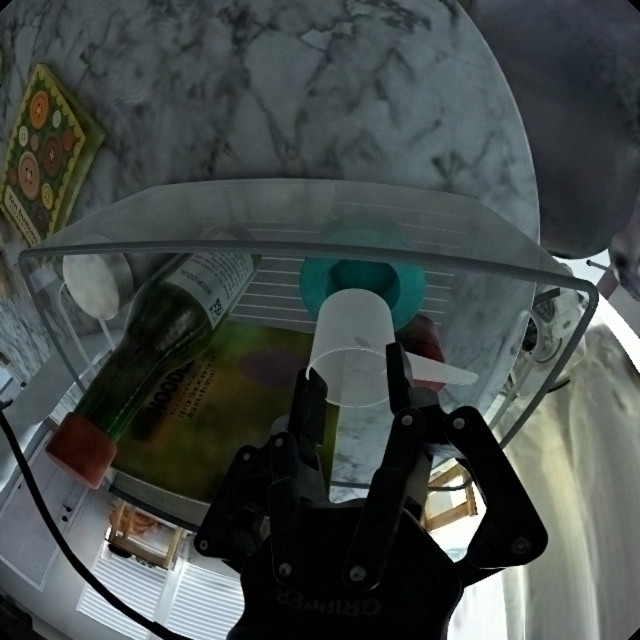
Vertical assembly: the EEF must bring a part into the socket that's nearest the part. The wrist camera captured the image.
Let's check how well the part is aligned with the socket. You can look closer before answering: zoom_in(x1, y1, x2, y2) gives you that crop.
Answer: zoom_in(230, 190, 430, 390)
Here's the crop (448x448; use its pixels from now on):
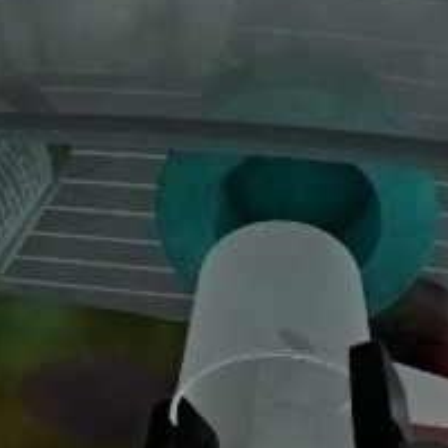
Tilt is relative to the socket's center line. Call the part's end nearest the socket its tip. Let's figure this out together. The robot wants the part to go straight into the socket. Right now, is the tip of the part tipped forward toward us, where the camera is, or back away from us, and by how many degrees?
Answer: Forward toward us, 4.3 degrees.
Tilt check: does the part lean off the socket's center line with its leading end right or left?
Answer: left
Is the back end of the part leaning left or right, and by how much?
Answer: Right, 1.7°
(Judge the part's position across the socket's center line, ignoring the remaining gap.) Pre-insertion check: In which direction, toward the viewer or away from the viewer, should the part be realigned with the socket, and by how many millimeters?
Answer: Toward the viewer, 13.2 mm
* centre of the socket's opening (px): x=296, y=223
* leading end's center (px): x=280, y=286
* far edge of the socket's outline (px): x=291, y=293
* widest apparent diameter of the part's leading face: 161 px
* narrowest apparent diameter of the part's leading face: 125 px
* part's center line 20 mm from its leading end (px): x=278, y=337
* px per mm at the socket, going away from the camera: 3.2
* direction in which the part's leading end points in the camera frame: [0.11, -0.64, 0.76]
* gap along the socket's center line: 11.5 mm
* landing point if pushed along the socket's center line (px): x=282, y=262
